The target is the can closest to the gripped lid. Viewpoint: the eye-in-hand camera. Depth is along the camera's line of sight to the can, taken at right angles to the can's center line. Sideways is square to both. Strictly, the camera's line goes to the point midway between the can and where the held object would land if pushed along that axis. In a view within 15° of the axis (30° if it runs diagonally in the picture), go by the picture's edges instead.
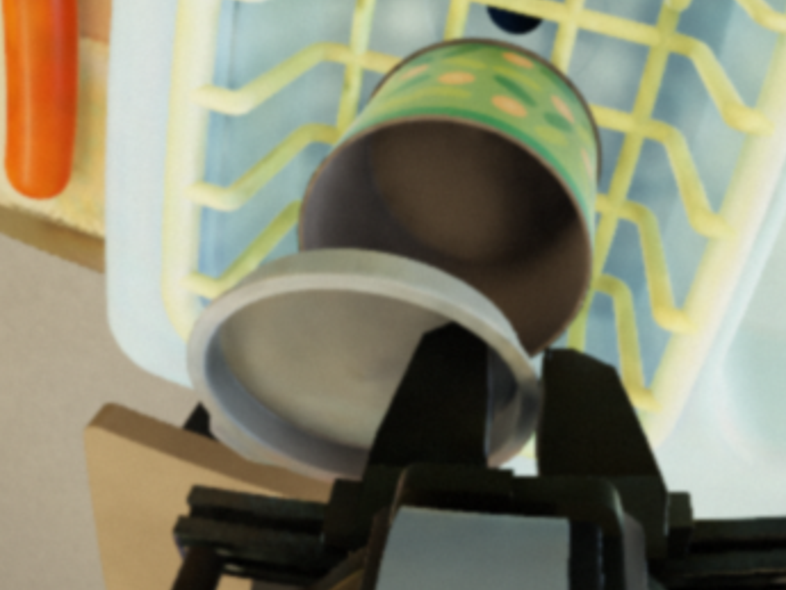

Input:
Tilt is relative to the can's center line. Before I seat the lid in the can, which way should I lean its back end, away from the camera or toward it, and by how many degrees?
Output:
Toward the camera, by 11.1 degrees.

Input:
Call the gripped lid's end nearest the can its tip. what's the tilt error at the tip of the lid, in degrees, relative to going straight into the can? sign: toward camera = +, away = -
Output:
+11.1°

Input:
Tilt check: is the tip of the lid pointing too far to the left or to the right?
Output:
left

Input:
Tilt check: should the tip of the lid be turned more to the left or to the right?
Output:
right

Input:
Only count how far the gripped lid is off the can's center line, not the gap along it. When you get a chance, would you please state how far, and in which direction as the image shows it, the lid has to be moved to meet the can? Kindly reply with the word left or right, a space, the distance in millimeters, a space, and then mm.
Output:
right 5.5 mm

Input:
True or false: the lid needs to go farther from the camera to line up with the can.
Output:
False
